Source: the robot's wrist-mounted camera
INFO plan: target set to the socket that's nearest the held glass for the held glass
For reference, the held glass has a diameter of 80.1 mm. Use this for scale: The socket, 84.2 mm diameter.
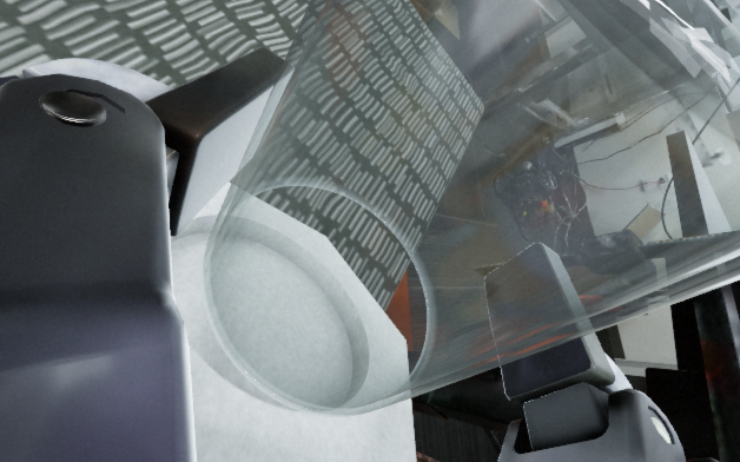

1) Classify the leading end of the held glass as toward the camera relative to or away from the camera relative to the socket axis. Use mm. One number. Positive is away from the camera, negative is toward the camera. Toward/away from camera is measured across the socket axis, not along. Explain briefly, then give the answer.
Leading end at (336, 277), socket at (285, 295)
Gap along the axis ≈ 22.2 mm
Pushed straight in, it lands at (295, 319)
Its miss has a component of 10.4 px toward the camera
Scale that way ≈ 1.66 px/mm
Offset = 10.4 / 1.66 = 6.3 mm
Final answer: -6.3
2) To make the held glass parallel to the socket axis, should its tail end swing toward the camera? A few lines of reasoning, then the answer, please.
If it were straight, the held glass would be seen about 65° from end-on
It's seen about 39° from end-on
Its tail end leans 65 - 39 = 26° toward the camera, so its leading end points away from the camera
Final answer: No
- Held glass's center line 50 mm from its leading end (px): (437, 180)
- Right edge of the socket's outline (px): (367, 373)
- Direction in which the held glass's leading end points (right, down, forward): [-0.54, 0.55, 0.64]
